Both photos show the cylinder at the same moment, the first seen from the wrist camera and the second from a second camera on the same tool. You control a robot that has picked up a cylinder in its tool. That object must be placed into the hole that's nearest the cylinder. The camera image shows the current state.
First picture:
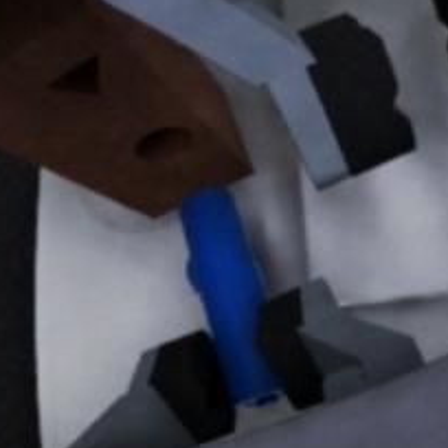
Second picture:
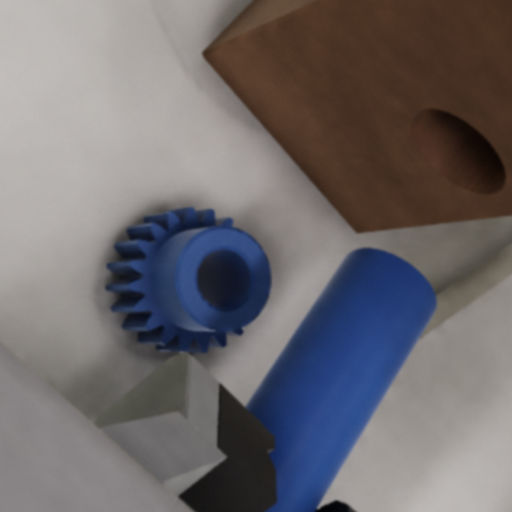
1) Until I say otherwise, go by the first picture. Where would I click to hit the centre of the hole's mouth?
(164, 144)

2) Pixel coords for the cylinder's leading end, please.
(206, 203)

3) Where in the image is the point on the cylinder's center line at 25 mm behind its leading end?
(233, 293)

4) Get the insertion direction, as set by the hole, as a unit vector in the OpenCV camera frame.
[-0.32, -0.90, 0.28]

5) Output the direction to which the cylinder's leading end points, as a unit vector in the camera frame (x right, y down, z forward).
[-0.29, -0.84, 0.46]

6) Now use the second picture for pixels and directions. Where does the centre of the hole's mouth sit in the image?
(457, 152)

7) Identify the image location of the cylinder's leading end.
(391, 281)

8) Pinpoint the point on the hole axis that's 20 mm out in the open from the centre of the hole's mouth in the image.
(371, 253)

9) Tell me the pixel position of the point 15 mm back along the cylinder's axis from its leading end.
(339, 364)

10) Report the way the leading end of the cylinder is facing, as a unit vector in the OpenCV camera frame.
[0.47, -0.74, 0.48]

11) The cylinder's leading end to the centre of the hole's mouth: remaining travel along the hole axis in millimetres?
19.7 mm

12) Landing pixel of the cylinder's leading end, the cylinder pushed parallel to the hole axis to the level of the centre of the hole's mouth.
(473, 182)

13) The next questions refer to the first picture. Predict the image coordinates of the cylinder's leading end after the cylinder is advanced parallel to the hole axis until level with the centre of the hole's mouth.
(185, 137)

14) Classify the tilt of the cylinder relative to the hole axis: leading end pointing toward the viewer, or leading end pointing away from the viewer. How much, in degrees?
11 degrees away

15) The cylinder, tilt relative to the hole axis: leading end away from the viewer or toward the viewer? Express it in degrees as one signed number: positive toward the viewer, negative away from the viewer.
-11

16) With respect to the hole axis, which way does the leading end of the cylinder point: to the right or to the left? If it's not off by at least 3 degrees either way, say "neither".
neither

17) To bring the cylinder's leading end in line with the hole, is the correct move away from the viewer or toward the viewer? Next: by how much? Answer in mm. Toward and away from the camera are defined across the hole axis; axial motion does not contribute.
0.2 mm away

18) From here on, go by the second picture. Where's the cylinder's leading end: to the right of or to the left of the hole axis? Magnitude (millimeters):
4.5 mm right

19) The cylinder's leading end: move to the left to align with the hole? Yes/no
Yes
